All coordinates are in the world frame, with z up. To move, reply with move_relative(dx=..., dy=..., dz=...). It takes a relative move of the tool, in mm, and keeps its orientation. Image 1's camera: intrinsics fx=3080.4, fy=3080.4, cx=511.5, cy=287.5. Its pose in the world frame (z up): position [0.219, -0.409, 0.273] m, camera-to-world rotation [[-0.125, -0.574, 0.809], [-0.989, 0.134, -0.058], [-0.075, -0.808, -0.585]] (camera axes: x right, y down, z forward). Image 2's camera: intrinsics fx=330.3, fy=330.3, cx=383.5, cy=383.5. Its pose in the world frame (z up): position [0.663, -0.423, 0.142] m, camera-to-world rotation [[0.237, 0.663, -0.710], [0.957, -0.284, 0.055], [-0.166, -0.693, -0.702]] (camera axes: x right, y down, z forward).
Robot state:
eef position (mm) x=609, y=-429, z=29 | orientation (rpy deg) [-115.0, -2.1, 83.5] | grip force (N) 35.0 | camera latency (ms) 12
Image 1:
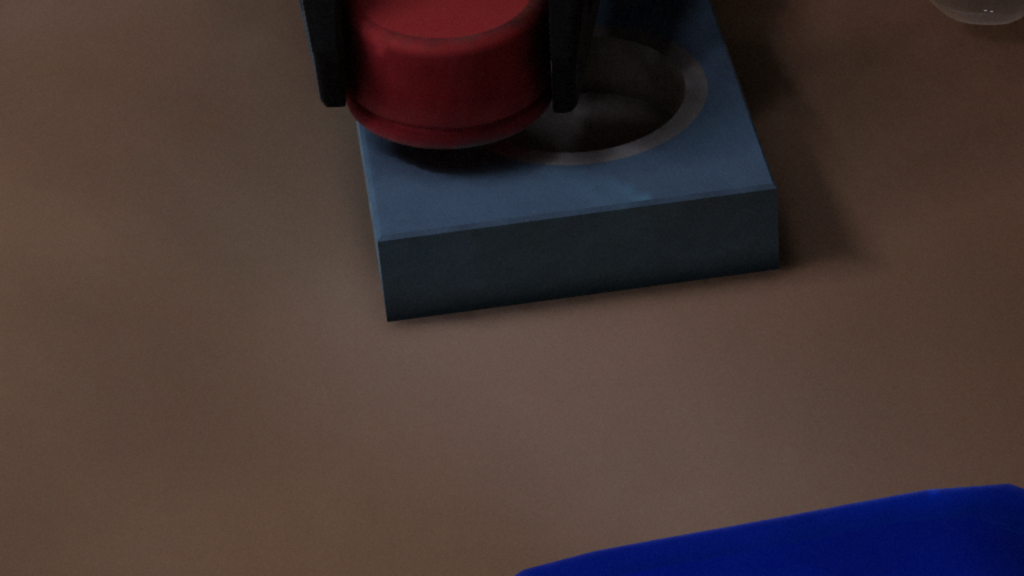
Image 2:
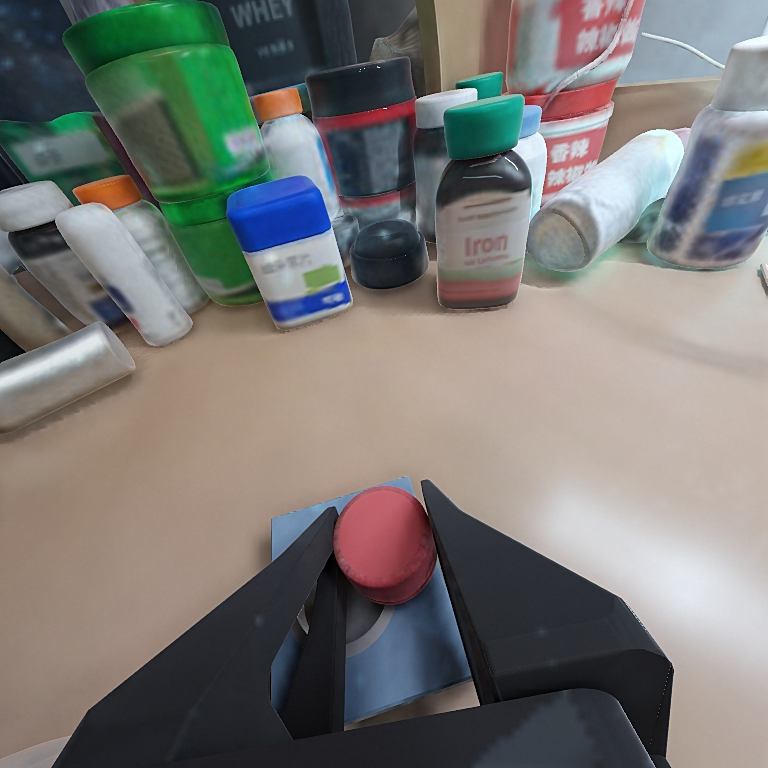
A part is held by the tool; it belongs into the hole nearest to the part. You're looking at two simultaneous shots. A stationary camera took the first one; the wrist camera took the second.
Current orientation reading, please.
[-115.0, -2.1, 83.5]
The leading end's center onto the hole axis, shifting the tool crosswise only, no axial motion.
move_relative(dx=4, dy=-20, dz=0)
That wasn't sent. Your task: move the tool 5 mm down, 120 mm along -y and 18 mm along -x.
move_relative(dx=-18, dy=-120, dz=-5)
